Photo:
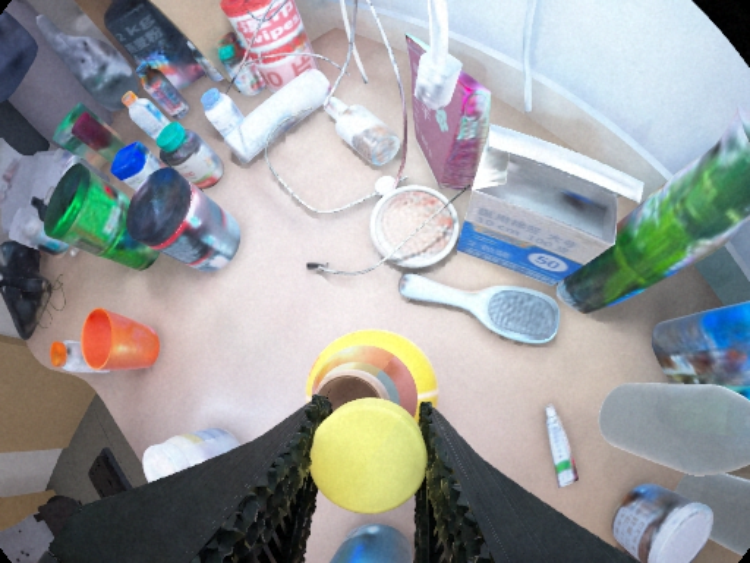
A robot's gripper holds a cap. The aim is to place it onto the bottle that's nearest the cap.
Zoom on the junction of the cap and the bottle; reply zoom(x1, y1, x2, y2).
zoom(290, 340, 490, 540)
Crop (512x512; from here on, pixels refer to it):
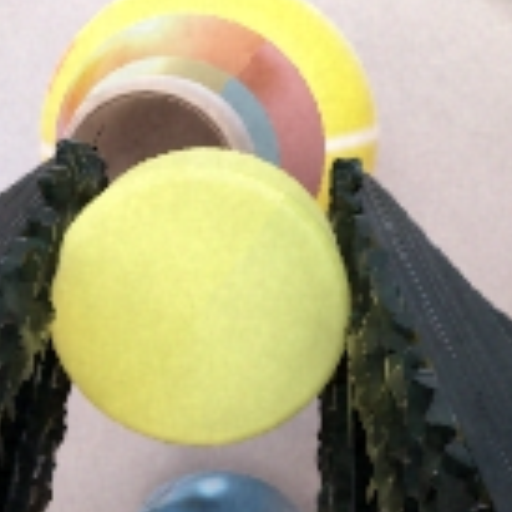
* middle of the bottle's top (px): (147, 179)
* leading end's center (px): (207, 276)
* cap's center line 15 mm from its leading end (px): (196, 310)
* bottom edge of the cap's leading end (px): (207, 396)
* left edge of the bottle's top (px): (54, 174)
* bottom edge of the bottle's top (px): (147, 272)
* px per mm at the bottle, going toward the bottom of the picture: 7.5
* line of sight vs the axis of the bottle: 15°
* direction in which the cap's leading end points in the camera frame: [0.06, 0.29, 0.96]
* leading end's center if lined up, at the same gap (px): (126, 193)
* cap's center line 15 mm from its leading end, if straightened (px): (186, 314)
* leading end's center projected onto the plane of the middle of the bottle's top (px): (219, 254)
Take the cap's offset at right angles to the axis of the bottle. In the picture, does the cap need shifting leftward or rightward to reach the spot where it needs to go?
It needs shifting leftward.
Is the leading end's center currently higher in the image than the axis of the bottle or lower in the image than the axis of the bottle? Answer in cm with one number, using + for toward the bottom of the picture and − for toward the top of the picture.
0.97
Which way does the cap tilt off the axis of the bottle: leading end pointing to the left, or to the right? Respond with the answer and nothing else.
left
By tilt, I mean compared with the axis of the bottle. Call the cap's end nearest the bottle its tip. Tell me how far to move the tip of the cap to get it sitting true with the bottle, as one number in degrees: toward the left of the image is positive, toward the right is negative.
-4°
